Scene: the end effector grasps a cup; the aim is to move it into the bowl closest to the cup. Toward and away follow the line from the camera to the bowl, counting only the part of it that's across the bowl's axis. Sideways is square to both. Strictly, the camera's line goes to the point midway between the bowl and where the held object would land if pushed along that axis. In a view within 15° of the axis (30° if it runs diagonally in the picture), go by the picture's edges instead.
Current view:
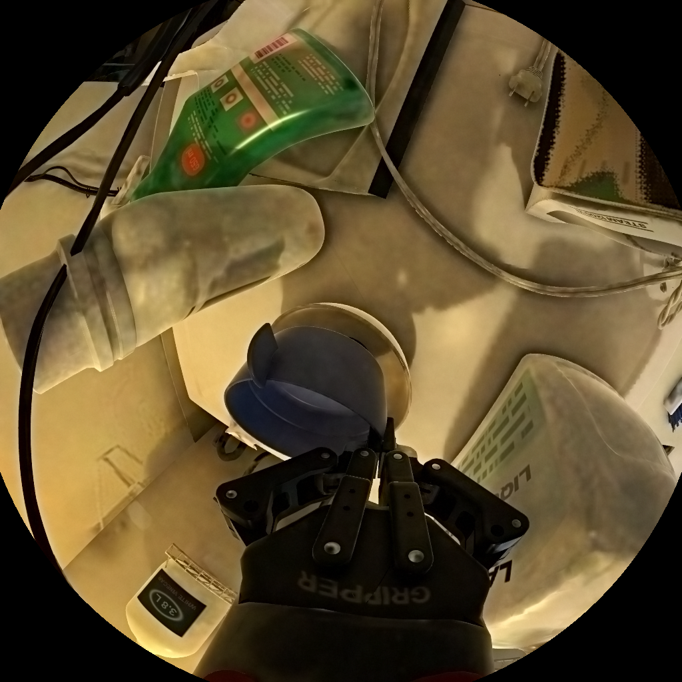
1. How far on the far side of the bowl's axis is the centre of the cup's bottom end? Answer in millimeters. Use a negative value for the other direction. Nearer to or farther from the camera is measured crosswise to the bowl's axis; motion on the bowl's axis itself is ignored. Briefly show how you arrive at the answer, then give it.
Leading end at (321, 374), bowl at (329, 384)
Gap along the axis ≈ 15.0 mm
Pushed straight in, it lands at (329, 364)
Its miss has a component of 16.3 px closer to the camera
Scale that way ≈ 0.88 px/mm
Offset = 16.3 / 0.88 = 18.5 mm
Answer: -18.5
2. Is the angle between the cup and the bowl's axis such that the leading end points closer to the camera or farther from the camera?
closer
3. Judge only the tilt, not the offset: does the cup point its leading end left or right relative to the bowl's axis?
left
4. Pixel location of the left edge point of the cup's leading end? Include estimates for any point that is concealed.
(265, 345)
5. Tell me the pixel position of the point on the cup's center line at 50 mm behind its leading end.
(300, 431)
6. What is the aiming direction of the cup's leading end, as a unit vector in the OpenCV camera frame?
[0.23, -0.64, 0.73]
